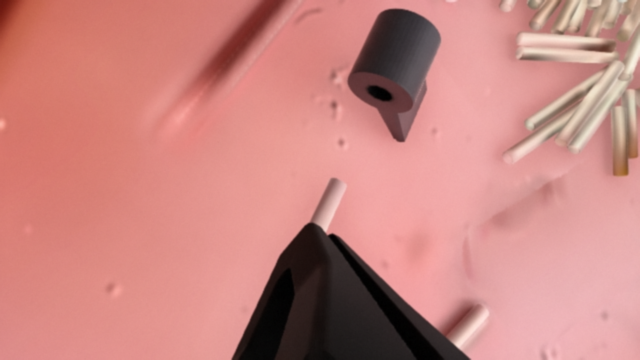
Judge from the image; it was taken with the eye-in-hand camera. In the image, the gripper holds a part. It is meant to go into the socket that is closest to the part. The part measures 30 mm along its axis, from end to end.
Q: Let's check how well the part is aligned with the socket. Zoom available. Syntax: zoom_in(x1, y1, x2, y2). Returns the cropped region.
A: zoom_in(240, 60, 450, 270)
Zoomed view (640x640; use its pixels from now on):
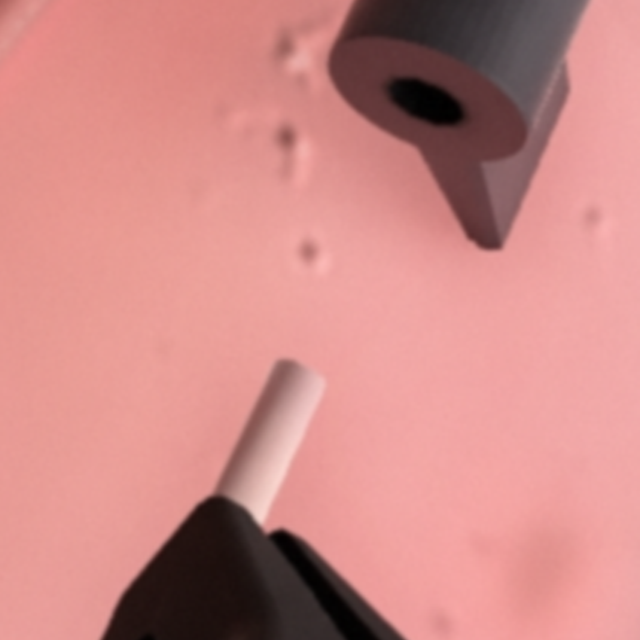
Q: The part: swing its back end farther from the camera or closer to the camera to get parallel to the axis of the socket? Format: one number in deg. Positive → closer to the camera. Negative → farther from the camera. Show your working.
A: Leading end at [301, 368]
10 mm back along its center line: [253, 471]
If it were straight, that would be at [255, 470]
The difference has a component of 1.4 px farther from the camera
At about 2.16 px/mm, that's 1.4 / 2.16 = 0.6 mm
Its back end leans asin(0.6 / 10) = 3° that way, so its leading end points closer to the camera
Answer: 3
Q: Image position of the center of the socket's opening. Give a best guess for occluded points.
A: [425, 102]
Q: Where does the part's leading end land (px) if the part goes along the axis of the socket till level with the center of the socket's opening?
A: [424, 101]
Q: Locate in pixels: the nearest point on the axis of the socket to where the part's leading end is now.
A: [303, 369]
